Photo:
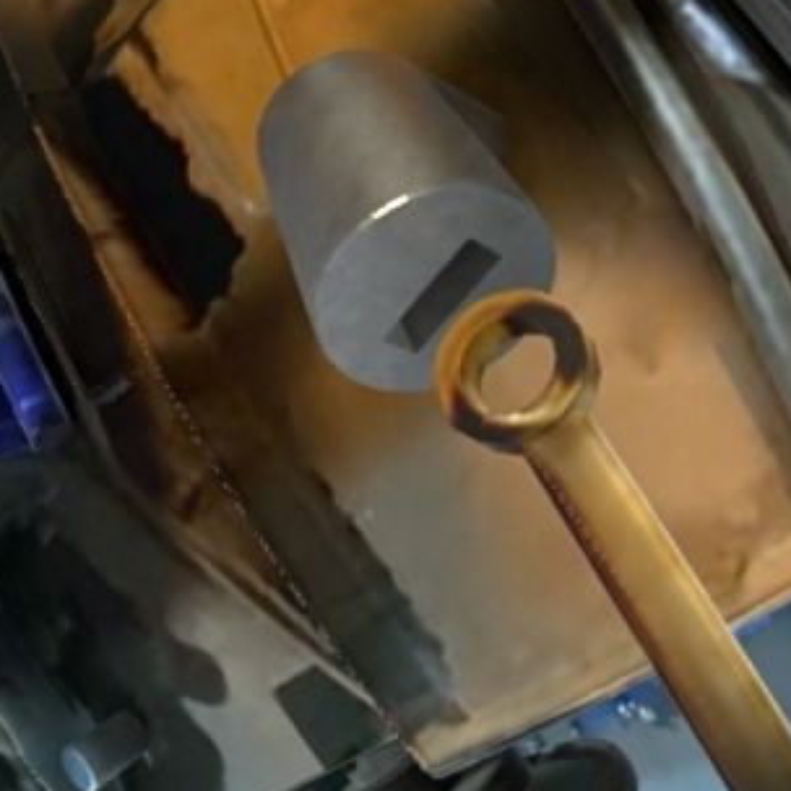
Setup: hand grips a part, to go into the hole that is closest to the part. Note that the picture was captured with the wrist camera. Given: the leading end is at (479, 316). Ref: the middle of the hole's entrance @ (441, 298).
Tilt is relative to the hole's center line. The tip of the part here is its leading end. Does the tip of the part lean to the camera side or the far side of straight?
It leans to the camera side, by 11°.

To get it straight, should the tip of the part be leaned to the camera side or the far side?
Lean it 11° to the far side.

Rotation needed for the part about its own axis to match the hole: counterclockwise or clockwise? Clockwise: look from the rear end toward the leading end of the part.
counterclockwise

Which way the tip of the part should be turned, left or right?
It should be turned to the right.

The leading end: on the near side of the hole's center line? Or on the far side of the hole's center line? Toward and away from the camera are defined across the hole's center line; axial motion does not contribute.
near side

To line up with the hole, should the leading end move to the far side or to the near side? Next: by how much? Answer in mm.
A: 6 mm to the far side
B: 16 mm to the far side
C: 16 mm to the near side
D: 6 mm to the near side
A
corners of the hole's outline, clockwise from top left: (469, 237), (502, 256), (416, 354), (381, 340)
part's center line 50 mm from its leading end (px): (708, 673)
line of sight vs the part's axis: 56 deg
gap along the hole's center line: 13 mm
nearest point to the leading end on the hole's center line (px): (473, 356)
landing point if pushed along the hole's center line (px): (445, 260)
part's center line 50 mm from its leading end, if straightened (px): (689, 670)
